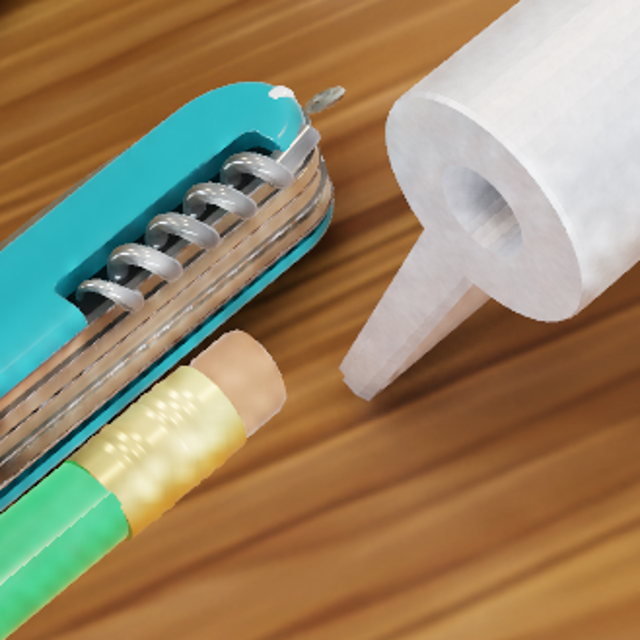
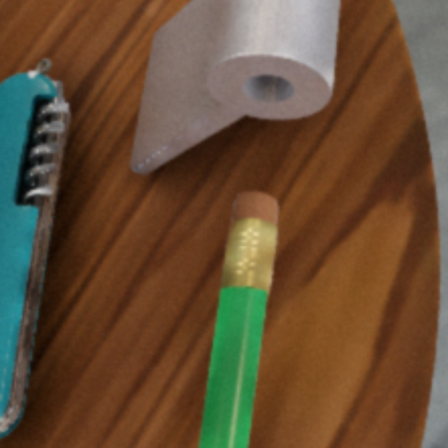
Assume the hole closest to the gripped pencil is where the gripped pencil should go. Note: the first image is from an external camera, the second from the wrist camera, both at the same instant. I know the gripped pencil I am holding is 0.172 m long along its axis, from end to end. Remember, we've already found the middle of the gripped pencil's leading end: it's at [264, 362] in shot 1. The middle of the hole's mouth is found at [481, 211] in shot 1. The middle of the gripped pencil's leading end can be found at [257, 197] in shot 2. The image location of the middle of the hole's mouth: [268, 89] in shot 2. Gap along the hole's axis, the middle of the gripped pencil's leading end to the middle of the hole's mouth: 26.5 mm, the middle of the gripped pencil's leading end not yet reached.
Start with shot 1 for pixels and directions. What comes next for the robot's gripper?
Shift the gripped pencil 2.0 mm down in the image and 3.1 mm farther from the camera. Then slide it straight in.
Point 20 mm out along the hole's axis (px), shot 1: [323, 343]
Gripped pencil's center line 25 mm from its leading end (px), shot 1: [46, 543]
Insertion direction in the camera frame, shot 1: [0.72, -0.61, 0.33]
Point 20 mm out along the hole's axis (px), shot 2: [258, 175]
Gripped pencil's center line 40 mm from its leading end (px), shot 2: [230, 406]
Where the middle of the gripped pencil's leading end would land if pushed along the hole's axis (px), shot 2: [271, 79]
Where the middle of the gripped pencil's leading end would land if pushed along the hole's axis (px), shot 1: [478, 184]
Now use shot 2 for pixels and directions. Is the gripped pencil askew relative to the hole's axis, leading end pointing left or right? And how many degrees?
0°
